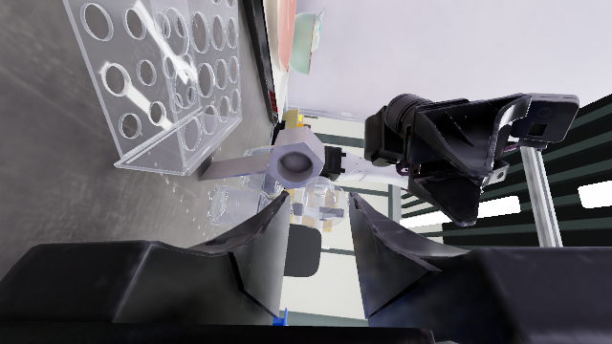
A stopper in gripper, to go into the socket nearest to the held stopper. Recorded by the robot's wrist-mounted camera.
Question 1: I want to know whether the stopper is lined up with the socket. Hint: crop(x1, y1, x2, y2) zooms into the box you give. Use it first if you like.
crop(240, 110, 370, 240)
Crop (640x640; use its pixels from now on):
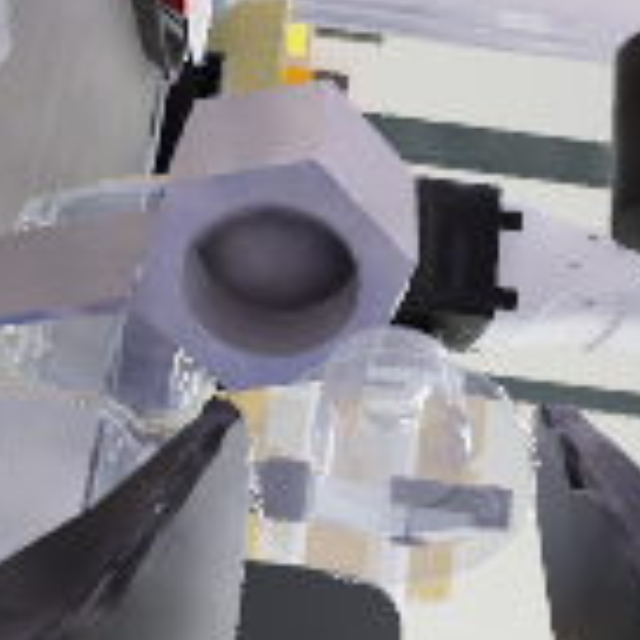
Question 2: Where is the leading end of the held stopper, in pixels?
(390,381)
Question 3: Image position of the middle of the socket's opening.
(270,283)
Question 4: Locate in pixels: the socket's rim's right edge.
(359,291)
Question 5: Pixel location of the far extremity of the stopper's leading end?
(383,434)
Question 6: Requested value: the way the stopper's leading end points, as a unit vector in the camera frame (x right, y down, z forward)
[0.04, -0.55, 0.83]
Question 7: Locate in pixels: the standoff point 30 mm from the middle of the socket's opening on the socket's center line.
(249,404)
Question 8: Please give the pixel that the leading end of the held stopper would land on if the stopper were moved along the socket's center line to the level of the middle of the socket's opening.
(390,330)
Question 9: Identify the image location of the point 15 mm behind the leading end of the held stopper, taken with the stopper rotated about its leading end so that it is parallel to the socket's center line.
(390,448)
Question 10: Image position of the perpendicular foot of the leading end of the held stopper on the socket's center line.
(261,332)
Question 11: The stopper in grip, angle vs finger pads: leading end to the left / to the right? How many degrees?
0°
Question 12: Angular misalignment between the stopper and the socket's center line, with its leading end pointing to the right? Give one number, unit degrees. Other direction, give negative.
-1
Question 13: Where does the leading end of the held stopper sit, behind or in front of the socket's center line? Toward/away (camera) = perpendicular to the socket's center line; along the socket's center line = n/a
Behind
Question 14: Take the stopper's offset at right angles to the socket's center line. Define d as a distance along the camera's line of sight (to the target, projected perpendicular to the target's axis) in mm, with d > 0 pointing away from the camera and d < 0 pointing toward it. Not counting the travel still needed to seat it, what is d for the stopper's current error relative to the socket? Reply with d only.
7
